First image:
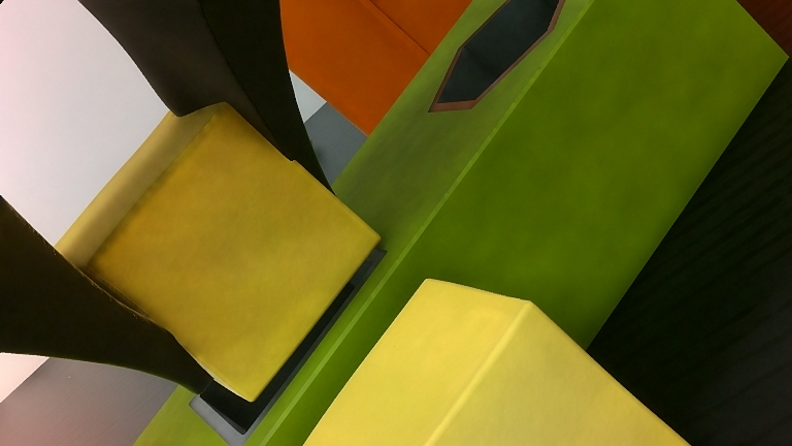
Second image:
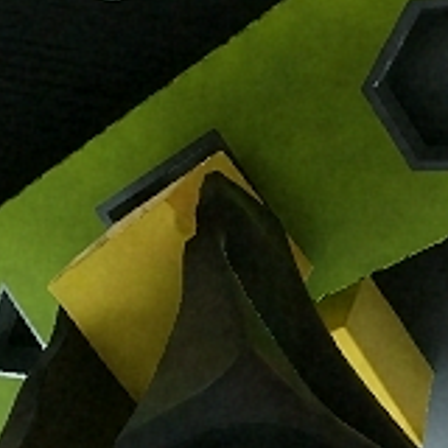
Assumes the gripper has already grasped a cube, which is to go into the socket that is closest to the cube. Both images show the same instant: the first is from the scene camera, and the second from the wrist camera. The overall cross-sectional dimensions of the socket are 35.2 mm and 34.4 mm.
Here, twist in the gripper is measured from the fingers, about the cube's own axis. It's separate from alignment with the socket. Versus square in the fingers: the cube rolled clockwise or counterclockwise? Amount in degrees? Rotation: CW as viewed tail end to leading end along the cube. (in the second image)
clockwise, 2°
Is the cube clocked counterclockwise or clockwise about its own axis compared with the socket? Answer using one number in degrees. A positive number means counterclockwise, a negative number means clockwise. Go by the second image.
2
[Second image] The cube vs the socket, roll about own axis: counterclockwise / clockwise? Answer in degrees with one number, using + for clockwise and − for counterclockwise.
-2
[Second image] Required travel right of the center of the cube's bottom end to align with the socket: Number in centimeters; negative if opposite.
-0.44
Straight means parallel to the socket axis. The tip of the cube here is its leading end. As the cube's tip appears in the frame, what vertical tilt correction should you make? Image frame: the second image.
Tip tilted down
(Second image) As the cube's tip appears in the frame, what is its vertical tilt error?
Tip tilted up
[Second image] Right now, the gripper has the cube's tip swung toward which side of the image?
Left
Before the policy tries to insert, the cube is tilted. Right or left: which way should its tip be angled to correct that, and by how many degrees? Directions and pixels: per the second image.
Right, 4 degrees
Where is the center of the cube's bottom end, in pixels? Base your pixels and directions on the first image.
(284, 306)
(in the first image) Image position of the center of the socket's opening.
(280, 333)
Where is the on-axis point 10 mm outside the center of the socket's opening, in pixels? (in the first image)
(237, 299)
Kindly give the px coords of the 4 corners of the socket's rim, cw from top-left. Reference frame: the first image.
(312, 246), (374, 262), (243, 437), (198, 395)
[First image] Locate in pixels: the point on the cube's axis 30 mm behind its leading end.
(154, 194)
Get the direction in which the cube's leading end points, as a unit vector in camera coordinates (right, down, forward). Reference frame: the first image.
[0.67, 0.64, 0.37]
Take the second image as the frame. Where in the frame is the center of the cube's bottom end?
(210, 244)
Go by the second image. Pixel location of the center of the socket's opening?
(198, 239)
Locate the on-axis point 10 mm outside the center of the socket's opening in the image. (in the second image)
(181, 254)
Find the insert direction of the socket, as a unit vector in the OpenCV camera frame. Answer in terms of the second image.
[0.37, -0.29, 0.88]
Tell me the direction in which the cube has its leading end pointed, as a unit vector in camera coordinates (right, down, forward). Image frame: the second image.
[0.30, -0.32, 0.90]
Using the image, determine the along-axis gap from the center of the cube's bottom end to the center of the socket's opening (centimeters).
0.31 cm
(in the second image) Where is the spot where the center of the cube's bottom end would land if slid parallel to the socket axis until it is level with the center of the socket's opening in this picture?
(215, 240)
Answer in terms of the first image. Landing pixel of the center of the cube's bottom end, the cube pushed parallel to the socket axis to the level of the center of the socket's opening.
(297, 317)
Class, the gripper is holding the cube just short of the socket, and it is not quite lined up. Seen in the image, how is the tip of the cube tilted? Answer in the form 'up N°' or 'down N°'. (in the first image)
down 2°
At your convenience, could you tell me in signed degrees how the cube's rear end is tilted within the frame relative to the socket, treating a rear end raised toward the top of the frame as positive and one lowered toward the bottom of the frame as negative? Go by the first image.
+2°
